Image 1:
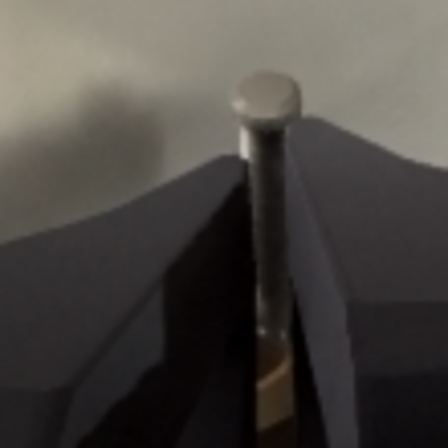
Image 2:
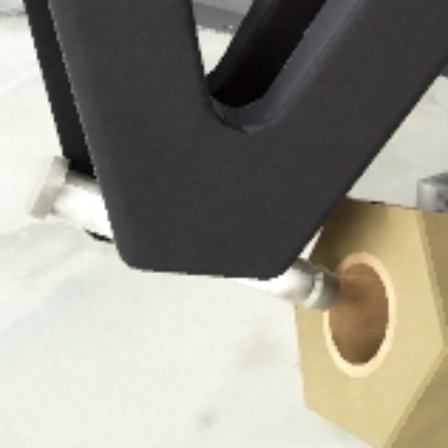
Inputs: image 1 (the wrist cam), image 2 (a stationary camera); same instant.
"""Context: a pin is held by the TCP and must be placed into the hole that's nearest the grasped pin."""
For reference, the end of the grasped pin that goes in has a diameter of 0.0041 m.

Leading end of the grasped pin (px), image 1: x=279, y=335
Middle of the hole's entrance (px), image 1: x=241, y=352
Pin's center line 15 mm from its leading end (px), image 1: x=272, y=220
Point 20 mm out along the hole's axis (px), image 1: x=170, y=184
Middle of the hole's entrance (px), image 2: x=357, y=313
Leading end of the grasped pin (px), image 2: x=330, y=292
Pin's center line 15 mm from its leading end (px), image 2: x=187, y=239
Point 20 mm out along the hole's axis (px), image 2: x=157, y=295
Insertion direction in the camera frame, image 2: [0.83, 0.23, 0.50]
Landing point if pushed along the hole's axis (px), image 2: x=336, y=293
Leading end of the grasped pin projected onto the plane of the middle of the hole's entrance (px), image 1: x=281, y=341
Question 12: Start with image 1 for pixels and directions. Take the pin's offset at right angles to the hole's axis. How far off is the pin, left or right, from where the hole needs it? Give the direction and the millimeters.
3.7 mm right
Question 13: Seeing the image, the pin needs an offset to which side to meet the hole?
The left
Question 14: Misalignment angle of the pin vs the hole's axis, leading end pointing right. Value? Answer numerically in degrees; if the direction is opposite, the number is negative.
-11
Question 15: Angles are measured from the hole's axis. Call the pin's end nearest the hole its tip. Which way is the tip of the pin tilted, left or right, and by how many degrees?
Left, 11 degrees
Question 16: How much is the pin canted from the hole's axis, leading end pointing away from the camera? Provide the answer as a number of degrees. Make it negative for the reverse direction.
11
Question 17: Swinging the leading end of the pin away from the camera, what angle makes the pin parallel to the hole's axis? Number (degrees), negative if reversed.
-11
